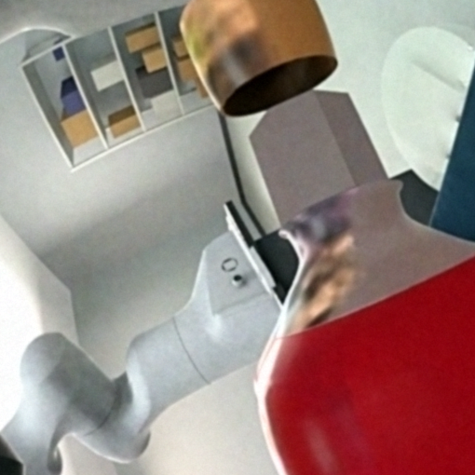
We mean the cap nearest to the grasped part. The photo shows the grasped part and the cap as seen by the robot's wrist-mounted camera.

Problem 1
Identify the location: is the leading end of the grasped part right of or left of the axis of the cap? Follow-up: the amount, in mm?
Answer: right, 1.5 mm
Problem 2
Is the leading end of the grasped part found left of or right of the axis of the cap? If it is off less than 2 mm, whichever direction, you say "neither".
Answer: neither
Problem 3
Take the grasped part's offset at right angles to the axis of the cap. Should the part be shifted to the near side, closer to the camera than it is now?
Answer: Yes
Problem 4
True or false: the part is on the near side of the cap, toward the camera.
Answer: False
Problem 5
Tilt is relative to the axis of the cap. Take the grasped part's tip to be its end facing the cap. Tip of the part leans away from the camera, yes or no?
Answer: Yes
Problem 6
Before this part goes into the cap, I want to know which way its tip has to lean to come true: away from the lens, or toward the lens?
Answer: Toward the lens
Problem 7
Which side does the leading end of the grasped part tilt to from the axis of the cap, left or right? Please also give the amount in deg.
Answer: right, 1°
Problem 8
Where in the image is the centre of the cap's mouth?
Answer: [279, 88]
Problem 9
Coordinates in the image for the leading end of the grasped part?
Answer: [302, 122]
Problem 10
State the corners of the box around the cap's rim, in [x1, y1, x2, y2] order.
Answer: [223, 56, 334, 116]
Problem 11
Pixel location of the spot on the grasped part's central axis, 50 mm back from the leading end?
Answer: [392, 336]
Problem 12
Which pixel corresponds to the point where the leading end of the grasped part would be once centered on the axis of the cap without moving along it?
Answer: [294, 122]
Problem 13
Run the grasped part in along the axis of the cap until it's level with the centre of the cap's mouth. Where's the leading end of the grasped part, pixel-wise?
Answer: [287, 89]
